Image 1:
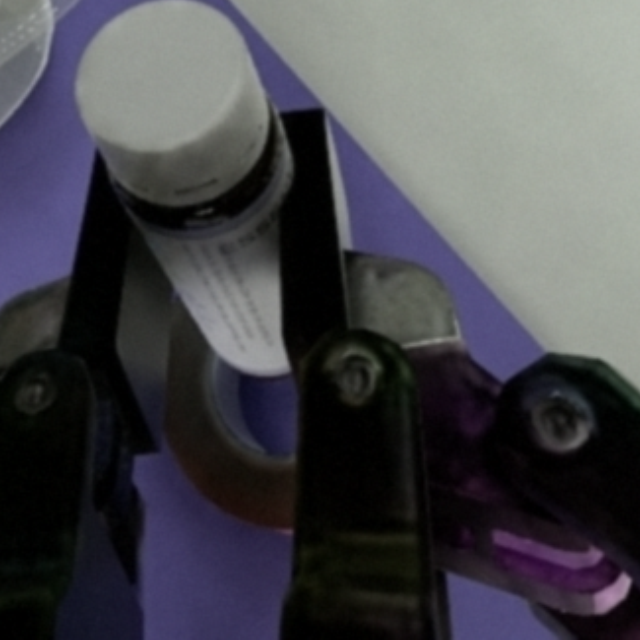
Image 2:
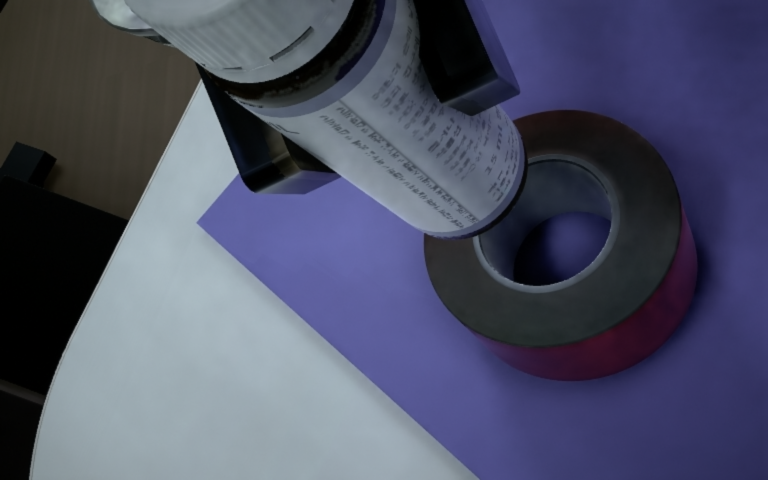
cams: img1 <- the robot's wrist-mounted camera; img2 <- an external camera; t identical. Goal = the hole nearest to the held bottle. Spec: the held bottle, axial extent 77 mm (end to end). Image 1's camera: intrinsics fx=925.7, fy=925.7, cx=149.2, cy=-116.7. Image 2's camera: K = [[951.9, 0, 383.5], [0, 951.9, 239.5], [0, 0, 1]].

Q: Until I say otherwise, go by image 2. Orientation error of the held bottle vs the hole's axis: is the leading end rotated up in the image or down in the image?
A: up
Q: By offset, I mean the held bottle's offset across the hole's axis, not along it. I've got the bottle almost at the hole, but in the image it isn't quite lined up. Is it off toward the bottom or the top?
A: bottom
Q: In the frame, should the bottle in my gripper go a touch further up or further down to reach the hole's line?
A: up
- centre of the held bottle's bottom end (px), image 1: (270, 310)
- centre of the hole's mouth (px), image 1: (276, 376)
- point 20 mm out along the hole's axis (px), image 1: (255, 359)
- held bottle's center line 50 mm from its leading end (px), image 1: (207, 175)
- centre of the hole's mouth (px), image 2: (542, 221)
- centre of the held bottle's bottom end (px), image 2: (461, 174)
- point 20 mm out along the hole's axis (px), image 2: (514, 175)
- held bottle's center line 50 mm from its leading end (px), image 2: (325, 43)
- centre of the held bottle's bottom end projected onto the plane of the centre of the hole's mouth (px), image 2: (519, 254)
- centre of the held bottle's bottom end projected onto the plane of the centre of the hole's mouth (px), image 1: (304, 346)
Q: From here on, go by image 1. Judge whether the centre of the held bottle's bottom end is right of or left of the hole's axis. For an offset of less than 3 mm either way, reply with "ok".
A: right
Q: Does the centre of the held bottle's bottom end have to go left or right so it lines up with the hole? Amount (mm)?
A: left, 6.2 mm
